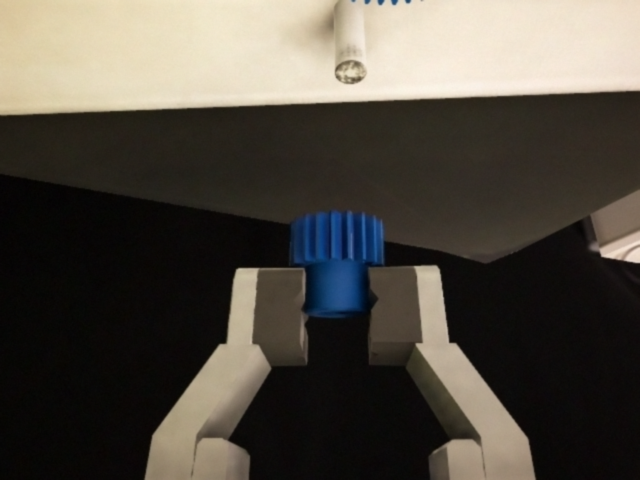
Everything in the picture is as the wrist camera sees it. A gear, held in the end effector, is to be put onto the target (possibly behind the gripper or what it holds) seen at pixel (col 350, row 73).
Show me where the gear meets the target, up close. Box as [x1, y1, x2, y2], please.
[150, 30, 540, 420]
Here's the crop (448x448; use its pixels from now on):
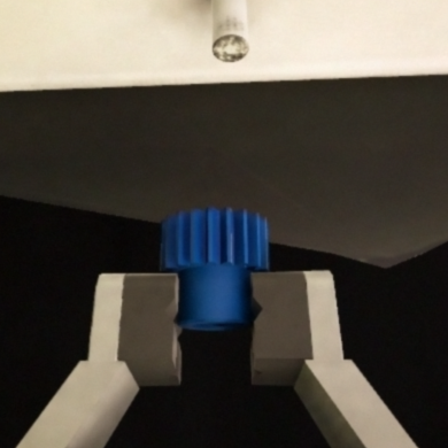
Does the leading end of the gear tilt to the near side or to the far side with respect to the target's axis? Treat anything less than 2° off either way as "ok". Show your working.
If it were straight, the gear would be seen about 64° from end-on
It's seen about 73° from end-on
Its back end leans 73 - 64 = 9° to the far side, so its leading end points to the near side
=> Near side
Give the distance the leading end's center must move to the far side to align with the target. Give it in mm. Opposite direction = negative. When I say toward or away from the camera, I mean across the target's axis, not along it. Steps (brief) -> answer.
Leading end at (214, 223), target at (230, 50)
Gap along the axis ≈ 34.7 mm
Pushed straight on, it lands at (211, 88)
Its miss has a component of 37.5 px to the far side
Scale that way ≈ 3.17 px/mm
Offset = 37.5 / 3.17 = 11.8 mm
=> -11.8
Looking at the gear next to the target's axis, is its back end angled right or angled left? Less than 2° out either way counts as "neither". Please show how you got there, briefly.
Leading end at (214, 223)
20 mm back along its center line: (215, 322)
If it were straight, that would be at (216, 318)
The difference has a component of 1.5 px left
At about 5.22 px/mm, that's 1.5 / 5.22 = 0.3 mm
Its back end leans asin(0.3 / 20) = 1° that way, so its leading end points right
=> neither
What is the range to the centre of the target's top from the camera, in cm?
12.2 cm
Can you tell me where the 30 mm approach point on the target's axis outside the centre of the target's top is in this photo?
(235, 172)
